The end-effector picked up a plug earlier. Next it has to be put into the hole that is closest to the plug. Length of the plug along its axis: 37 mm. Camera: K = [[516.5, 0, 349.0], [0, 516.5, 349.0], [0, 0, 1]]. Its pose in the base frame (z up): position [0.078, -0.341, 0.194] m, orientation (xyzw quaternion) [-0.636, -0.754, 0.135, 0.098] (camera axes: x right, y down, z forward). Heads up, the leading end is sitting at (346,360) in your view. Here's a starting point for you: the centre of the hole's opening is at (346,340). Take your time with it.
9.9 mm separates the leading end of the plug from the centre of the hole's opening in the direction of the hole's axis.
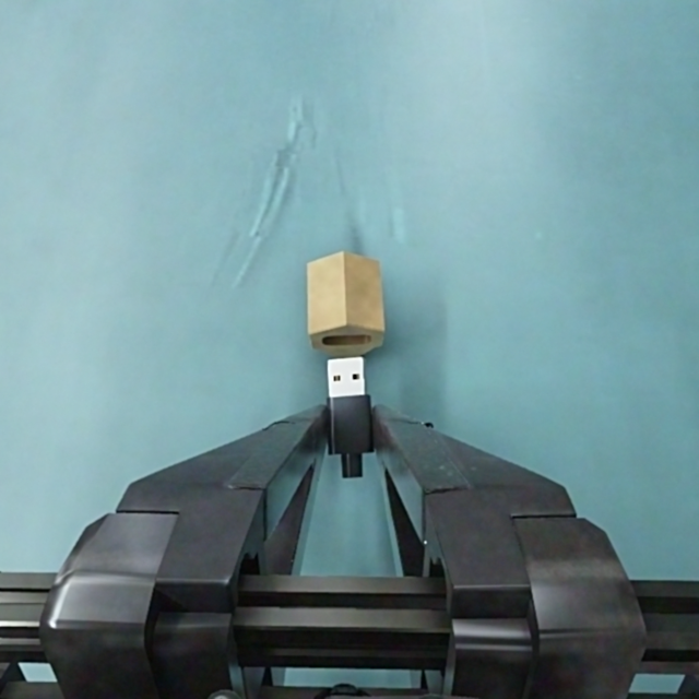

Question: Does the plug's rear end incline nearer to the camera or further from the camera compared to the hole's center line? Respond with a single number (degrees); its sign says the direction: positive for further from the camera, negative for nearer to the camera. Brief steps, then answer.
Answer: If it were straight, the plug would be seen about 72° from end-on
It's seen about 77° from end-on
Its rear end leans 77 - 72 = 5° further from the camera, so its leading end points nearer to the camera
So: 5
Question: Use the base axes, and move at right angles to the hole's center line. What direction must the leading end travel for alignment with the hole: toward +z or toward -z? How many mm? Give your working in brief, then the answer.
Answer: Move to the right ≈ 0.3 mm, along [-0.21, 0.98, -0.02]
Move further from the camera ≈ 8.1 mm, along [0.00, -0.02, -1.00]
z: 0.3 × -0.02 + 8.1 × -1.0 = -8.1 mm
So: -z, 8.1 mm
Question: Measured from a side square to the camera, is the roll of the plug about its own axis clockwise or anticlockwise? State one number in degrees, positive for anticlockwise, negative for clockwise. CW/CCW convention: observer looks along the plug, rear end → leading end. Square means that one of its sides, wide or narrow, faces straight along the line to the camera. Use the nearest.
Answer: 10
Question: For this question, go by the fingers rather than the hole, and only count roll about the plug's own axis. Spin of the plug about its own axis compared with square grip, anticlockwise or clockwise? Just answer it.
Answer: Anticlockwise
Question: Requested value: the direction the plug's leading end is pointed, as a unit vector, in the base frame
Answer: [-0.97, -0.22, 0.09]
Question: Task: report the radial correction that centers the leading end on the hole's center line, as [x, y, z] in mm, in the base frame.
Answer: [0.0, 0.1, -8.1]
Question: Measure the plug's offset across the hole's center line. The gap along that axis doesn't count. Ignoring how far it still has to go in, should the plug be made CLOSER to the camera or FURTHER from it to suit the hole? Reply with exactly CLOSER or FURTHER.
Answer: FURTHER
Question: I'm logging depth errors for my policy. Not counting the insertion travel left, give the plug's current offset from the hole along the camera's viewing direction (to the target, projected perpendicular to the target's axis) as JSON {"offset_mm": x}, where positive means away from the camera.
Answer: {"offset_mm": -8.1}
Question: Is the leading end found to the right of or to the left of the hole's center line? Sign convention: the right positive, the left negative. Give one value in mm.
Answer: -0.3
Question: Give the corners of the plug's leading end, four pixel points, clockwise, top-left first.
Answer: (327,360), (363,357), (366,360), (330,363)
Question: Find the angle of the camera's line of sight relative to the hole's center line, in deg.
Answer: 70°
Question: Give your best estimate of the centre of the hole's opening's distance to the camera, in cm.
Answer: 17.8 cm
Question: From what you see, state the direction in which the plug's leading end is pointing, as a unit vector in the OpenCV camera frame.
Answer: [-0.05, -0.97, 0.24]
